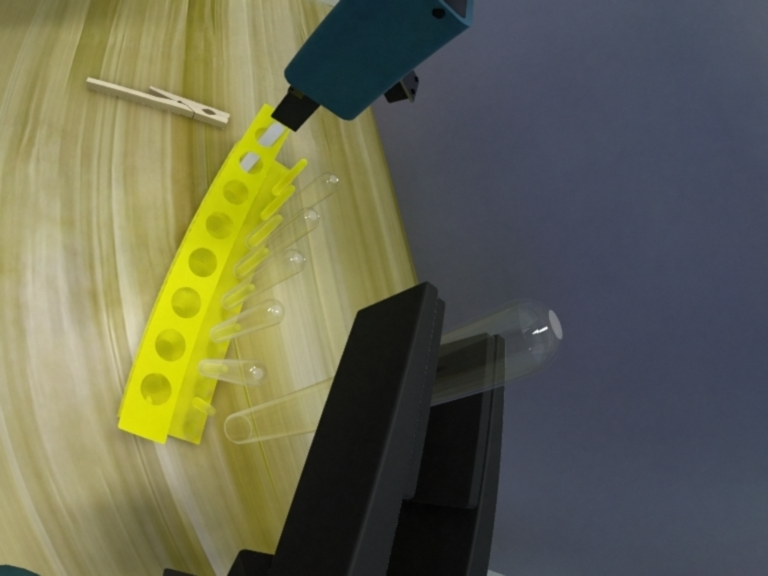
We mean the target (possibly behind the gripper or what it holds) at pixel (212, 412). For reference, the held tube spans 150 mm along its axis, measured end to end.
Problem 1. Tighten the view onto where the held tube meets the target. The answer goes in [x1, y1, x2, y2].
[180, 380, 280, 480]
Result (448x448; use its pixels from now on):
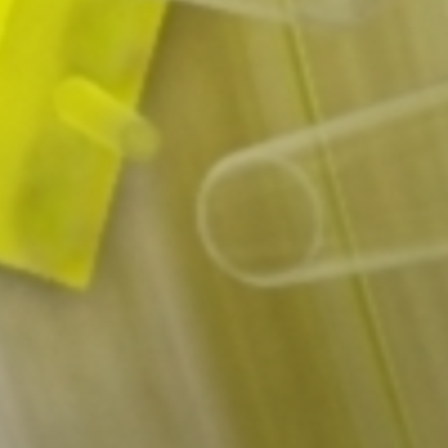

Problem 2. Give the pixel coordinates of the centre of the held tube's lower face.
[261, 217]

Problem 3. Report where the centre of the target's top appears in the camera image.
[143, 143]

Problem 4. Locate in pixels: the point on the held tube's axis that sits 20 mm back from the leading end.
[332, 200]

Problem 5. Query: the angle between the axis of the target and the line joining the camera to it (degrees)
12.8

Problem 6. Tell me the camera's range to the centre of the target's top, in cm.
26.6 cm

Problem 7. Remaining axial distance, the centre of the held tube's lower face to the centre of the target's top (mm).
Unclear from nearly end-on: about 74 to 101 mm. A side view would settle it.

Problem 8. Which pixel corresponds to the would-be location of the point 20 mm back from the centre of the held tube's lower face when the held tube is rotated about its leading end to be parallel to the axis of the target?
[316, 248]

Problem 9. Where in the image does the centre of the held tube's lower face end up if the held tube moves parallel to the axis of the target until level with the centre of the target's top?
[117, 132]

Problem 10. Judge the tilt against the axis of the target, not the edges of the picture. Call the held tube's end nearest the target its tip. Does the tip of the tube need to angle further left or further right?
Further right

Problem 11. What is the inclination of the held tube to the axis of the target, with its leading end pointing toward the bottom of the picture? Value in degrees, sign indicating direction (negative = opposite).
13.5

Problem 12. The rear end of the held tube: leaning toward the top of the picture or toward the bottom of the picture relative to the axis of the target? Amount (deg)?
13.5 degrees up

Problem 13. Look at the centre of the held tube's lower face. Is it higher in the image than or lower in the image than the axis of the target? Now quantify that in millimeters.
1.5 mm higher
